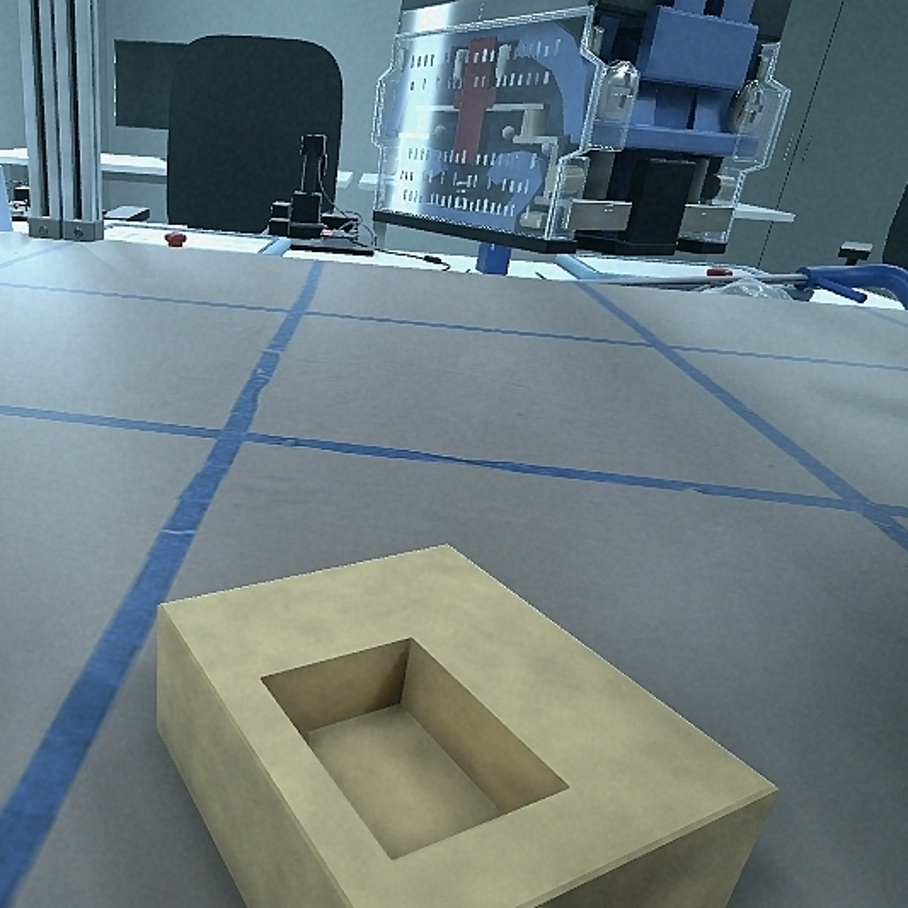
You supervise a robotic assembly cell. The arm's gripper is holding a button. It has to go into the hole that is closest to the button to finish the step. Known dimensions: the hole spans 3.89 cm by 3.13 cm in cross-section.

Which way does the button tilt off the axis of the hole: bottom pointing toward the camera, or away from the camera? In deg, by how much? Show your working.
If it were straight, the button would be seen about 84° from end-on
It's seen about 86° from end-on
Its top leans 86 - 84 = 2° away from the camera, so its bottom points toward the camera
Answer: Toward, 2°

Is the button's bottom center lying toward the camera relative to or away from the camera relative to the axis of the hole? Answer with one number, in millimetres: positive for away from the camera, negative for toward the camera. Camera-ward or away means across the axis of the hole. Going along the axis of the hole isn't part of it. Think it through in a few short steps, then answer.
Bottom at (535, 237), hole at (403, 728)
Gap along the axis ≈ 73.3 mm
Pushed straight in, it lands at (443, 700)
Its miss has a component of 37.4 px away from the camera
Scale that way ≈ 4.07 px/mm
Offset = 37.4 / 4.07 = 9.2 mm
Answer: 9.2

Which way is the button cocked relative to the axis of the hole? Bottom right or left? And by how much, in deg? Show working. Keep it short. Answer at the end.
Bottom at (535, 237)
20 mm back along its center line: (570, 55)
If it were straight, that would be at (572, 55)
The difference has a component of 1.2 px left
At about 9.18 px/mm, that's 1.2 / 9.18 = 0.1 mm
Its top leans asin(0.1 / 20) = 0° that way
Answer: 0°
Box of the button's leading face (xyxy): [366, 220, 734, 257]
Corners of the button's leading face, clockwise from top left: (366, 220), (523, 224), (734, 257), (554, 257)
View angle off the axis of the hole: 49°
